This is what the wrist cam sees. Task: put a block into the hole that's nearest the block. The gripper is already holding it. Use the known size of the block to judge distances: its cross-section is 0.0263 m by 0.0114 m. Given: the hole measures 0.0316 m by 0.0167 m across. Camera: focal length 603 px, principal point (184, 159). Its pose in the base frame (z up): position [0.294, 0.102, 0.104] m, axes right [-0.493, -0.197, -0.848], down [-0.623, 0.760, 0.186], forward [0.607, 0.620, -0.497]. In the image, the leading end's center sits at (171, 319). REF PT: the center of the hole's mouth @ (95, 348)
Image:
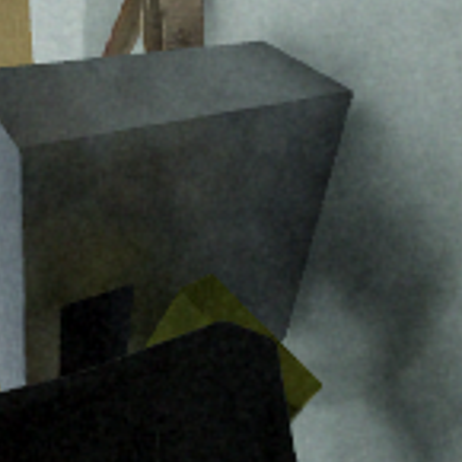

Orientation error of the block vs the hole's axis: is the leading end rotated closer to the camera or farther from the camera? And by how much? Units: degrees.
closer, 18°
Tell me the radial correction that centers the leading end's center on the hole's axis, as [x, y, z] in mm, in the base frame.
[-1.1, 6.3, 15.7]
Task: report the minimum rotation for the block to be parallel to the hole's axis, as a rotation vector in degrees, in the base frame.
[-2, 13, 14]
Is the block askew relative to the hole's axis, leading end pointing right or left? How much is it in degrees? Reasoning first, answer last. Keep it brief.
Leading end at (171, 319)
10 mm back along its center line: (202, 353)
If it were straight, that would be at (195, 351)
The difference has a component of 5.1 px right
At about 4.8 px/mm, that's 5.1 / 4.8 = 1.1 mm
Its back end leans asin(1.1 / 10) = 6° that way, so its leading end points left
So: left, 6°
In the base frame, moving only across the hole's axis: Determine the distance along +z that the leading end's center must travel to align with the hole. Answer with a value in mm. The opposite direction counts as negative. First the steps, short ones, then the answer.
Move right ≈ -17.0 mm, along [0.08, -0.43, -0.90]
Move farther from the camera ≈ -1.1 mm, along [-0.16, 0.88, -0.44]
z: -17.0 × -0.9 + -1.1 × -0.44 = 15.8 mm
So: 15.8
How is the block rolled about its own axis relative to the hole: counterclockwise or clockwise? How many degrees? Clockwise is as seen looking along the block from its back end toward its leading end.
clockwise, 14°
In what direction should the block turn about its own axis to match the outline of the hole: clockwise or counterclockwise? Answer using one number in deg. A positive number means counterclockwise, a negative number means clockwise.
14
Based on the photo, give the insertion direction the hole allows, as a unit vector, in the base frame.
[0.98, 0.18, 0.00]
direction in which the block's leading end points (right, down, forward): [-0.66, -0.61, 0.43]
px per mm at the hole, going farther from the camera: 2.8
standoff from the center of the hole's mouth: 4.9 mm
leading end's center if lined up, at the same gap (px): (105, 364)
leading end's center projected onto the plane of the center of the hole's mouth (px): (160, 304)
